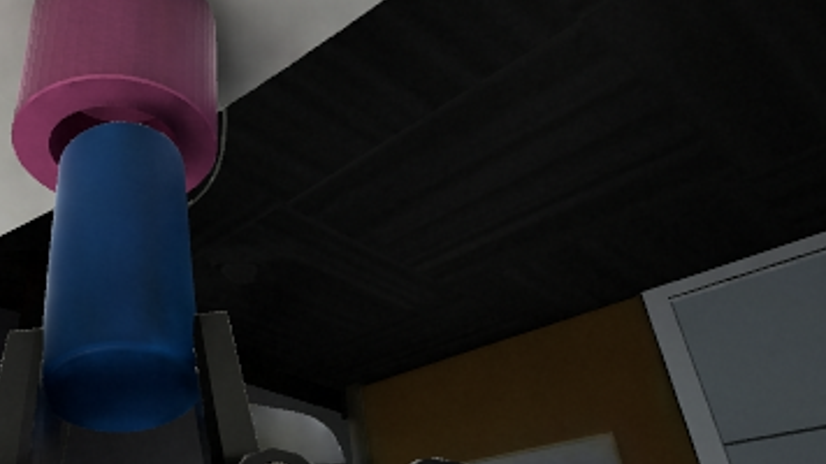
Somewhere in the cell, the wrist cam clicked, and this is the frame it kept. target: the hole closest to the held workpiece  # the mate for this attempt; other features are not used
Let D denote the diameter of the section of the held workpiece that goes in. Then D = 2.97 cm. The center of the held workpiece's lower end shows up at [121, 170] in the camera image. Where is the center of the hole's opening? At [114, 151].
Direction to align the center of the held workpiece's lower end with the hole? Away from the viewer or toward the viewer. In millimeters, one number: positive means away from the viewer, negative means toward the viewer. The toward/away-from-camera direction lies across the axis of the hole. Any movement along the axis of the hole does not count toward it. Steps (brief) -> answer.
Leading end at [121, 170], hole at [114, 151]
Gap along the axis ≈ 13.7 mm
Pushed straight in, it lands at [124, 125]
Its miss has a component of 26.2 px toward the viewer
Scale that way ≈ 2.6 px/mm
Offset = 26.2 / 2.6 = 10.1 mm
=> 10.1
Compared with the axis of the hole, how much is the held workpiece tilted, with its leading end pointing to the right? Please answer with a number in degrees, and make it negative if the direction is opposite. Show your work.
Leading end at [121, 170]
50 mm back along its center line: [123, 343]
If it were straight, that would be at [108, 370]
The difference has a component of 12.5 px to the right
At about 5.16 px/mm, that's 12.5 / 5.16 = 2.4 mm
Its back end leans asin(2.4 / 50) = 3° that way, so its leading end points to the left
=> -3
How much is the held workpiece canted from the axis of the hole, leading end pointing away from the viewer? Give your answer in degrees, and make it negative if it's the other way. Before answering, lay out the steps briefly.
If it were straight, the held workpiece would be seen about 53° from end-on
It's seen about 40° from end-on
Its back end leans 53 - 40 = 13° toward the viewer, so its leading end points away from the viewer
=> 13
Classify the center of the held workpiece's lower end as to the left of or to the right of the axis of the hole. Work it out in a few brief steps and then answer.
Leading end at [121, 170], hole at [114, 151]
Gap along the axis ≈ 13.7 mm
Pushed straight in, it lands at [124, 125]
Its miss has a component of 8.4 px to the right
Scale that way ≈ 4.0 px/mm
Offset = 8.4 / 4.0 = 2.1 mm
=> Right
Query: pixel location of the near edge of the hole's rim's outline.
[117, 105]
